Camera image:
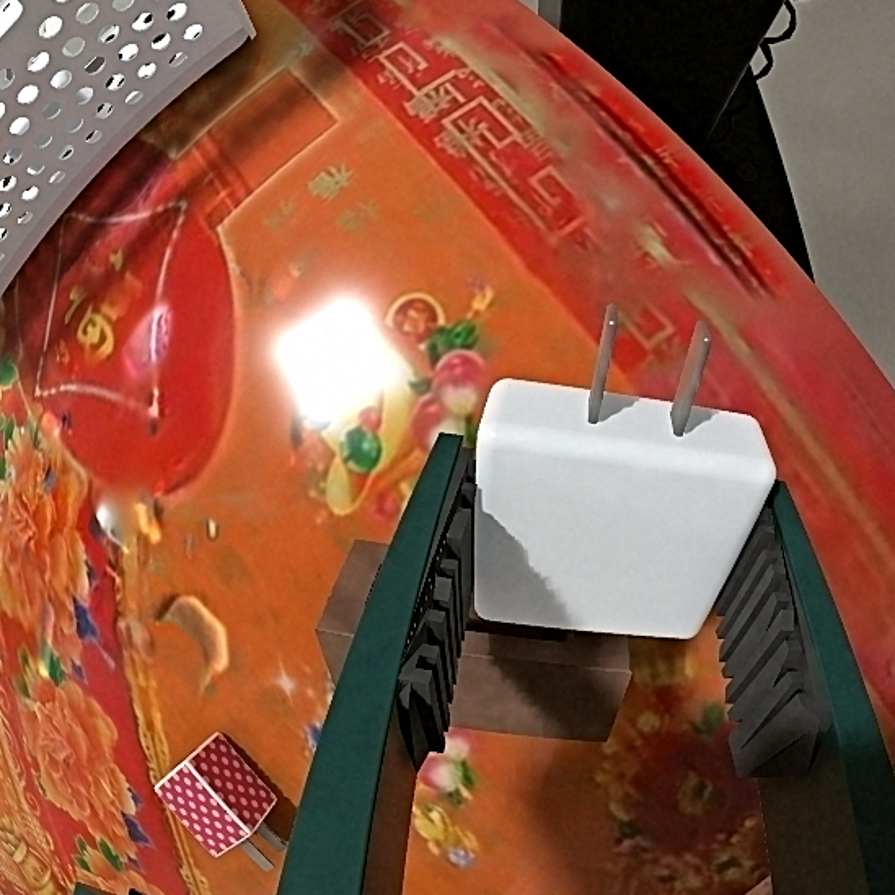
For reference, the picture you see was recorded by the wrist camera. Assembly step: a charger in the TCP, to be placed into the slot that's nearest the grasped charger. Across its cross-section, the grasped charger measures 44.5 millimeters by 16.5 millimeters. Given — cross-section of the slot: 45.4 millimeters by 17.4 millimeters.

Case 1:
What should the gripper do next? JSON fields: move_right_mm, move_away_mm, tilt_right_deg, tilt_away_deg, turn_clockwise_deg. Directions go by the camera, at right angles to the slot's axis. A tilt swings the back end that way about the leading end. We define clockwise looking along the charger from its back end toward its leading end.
{"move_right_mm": -24.3, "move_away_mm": 4.7, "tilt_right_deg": 0, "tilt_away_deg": 5, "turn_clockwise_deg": 1}

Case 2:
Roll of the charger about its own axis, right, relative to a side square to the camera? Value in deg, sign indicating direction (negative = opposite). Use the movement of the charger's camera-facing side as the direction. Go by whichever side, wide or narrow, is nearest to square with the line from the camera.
11
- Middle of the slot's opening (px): [471, 599]
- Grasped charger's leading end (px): [587, 603]
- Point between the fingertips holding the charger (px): [606, 512]
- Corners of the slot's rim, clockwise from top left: [383, 557], [575, 583], [574, 643], [361, 613]
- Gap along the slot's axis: 8.2 mm
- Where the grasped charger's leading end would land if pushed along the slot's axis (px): [582, 628]
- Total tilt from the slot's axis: 5°
